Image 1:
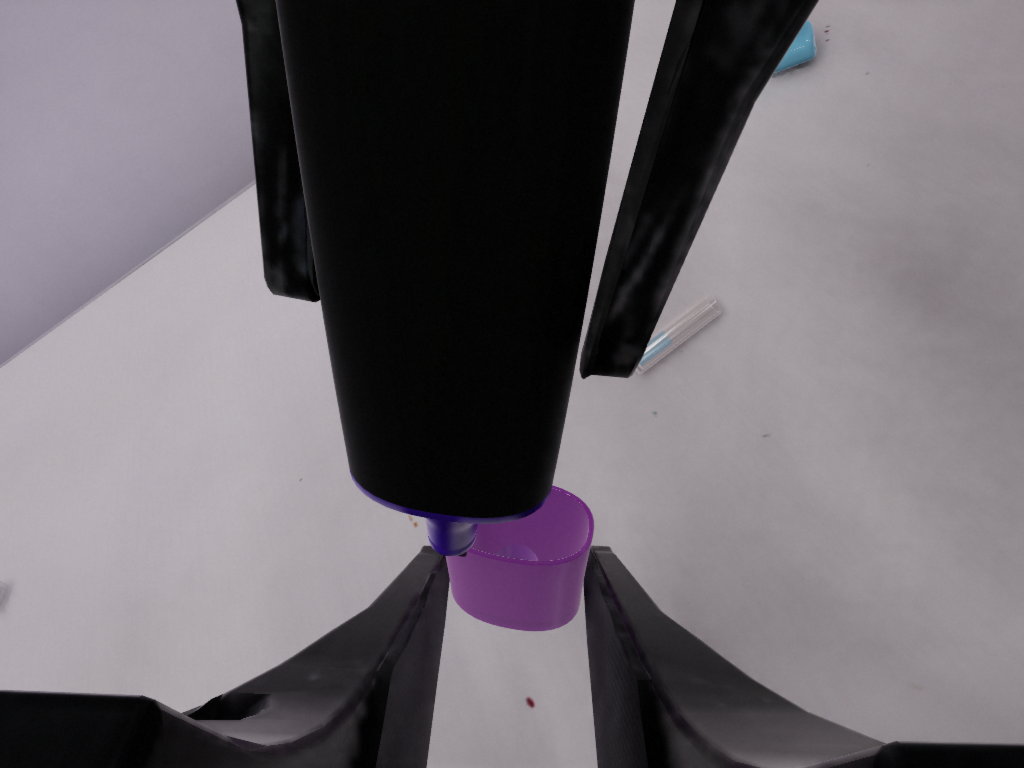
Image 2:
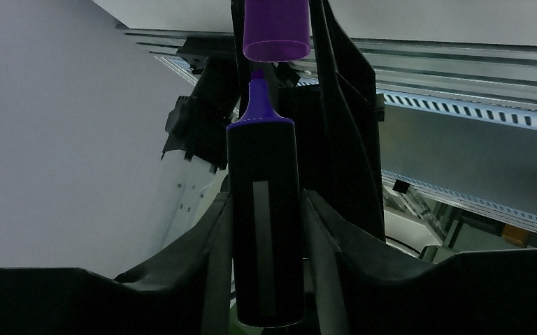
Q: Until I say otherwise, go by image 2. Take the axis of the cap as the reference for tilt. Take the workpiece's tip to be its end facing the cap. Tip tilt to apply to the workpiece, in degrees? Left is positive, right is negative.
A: -4°
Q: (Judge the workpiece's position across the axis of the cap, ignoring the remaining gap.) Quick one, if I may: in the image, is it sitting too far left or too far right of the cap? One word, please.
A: left
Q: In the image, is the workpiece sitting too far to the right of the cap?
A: No
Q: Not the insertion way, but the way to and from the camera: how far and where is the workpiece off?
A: 10 mm too far from the camera
